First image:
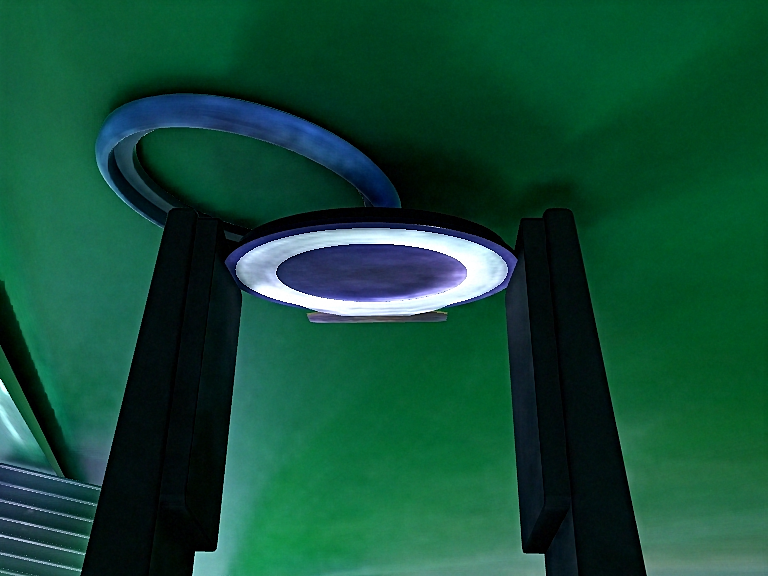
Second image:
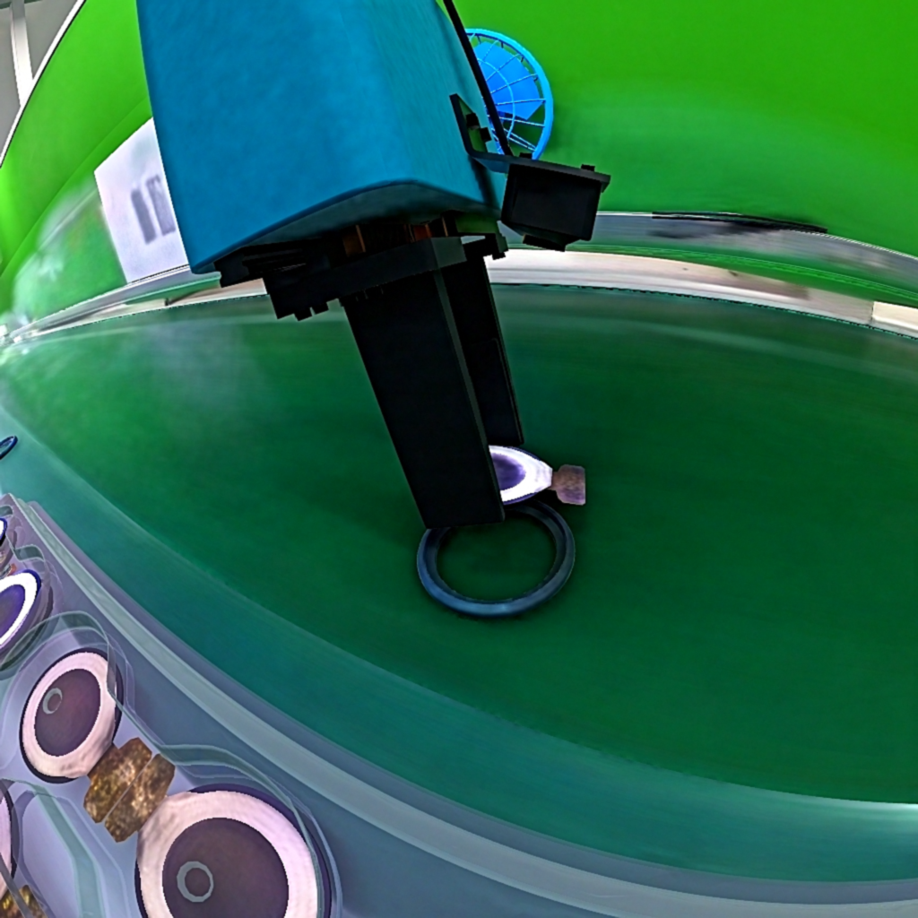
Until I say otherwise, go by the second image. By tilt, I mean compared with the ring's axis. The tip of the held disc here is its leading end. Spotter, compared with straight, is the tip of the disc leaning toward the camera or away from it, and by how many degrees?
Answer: Toward the camera, 10°

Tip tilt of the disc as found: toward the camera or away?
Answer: As found, the tip is tilted 10° toward the camera.

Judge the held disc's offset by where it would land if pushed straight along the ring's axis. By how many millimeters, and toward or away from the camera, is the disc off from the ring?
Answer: 21.8 mm away from the camera.

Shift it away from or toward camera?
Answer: Toward

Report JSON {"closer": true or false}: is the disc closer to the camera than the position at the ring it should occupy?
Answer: {"closer": false}

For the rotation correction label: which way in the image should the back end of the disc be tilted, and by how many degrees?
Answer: Left, 8°

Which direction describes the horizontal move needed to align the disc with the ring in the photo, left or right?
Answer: Left

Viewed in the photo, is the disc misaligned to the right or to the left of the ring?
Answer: Right
